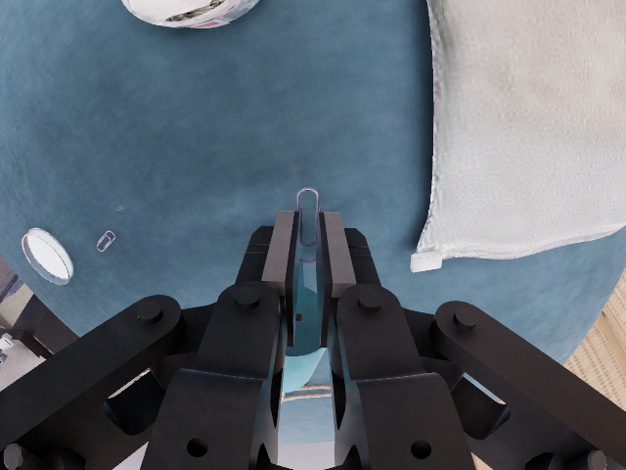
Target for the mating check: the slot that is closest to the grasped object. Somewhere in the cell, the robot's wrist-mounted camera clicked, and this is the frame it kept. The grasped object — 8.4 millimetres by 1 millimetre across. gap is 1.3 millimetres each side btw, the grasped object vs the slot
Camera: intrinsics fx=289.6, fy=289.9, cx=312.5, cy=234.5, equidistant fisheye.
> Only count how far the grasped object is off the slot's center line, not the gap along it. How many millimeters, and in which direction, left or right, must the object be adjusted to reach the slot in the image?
2 mm, left
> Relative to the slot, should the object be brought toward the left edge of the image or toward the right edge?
It should be brought toward the left edge.
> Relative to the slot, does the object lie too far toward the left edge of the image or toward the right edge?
It lies too far toward the right edge.
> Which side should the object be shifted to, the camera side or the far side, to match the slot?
The camera side, 6 mm.
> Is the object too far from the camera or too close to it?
Too far from the camera, by 6 mm.
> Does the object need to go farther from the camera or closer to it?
Closer to the camera, by 6 mm.
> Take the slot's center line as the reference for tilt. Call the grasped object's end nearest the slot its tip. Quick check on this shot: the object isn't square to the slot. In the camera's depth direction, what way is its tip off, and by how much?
Toward the camera, 5°
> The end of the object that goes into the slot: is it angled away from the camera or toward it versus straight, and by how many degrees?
Toward the camera, 5°
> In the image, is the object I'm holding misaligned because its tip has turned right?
Yes
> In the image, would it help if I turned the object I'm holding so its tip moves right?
No
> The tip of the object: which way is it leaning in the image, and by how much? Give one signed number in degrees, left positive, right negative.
-12°
